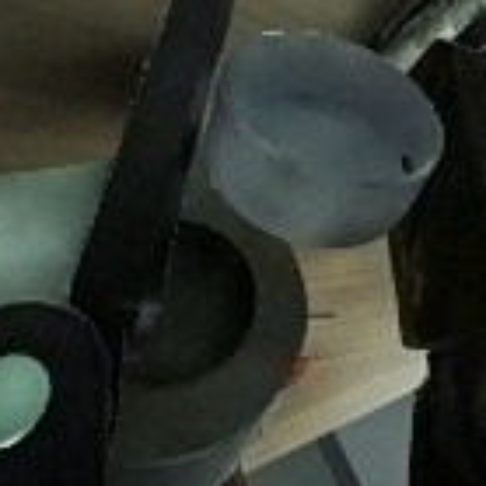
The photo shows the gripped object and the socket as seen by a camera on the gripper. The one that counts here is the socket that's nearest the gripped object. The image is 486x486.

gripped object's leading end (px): [309, 162]
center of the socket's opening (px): [168, 291]
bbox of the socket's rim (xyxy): [67, 218, 256, 387]
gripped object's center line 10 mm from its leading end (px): [333, 105]
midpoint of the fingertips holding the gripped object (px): [316, 52]
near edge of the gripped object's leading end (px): [289, 247]
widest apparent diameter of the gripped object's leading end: 212 px
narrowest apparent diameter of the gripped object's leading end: 149 px

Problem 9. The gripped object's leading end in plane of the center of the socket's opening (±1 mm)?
no
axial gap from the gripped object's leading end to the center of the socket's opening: 34.2 mm
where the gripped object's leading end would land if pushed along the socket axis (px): [248, 303]

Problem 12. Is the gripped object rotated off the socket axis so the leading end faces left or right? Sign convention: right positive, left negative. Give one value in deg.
0.1

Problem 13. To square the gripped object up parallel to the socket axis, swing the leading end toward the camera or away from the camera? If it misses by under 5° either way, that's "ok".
ok

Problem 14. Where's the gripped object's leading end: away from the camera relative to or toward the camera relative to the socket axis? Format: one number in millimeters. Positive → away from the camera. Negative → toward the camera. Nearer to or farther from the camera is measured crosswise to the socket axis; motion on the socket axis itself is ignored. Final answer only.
2.0

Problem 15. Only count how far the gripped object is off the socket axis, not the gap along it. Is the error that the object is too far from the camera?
Yes
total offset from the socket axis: 13.0 mm
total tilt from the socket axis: 0.2°
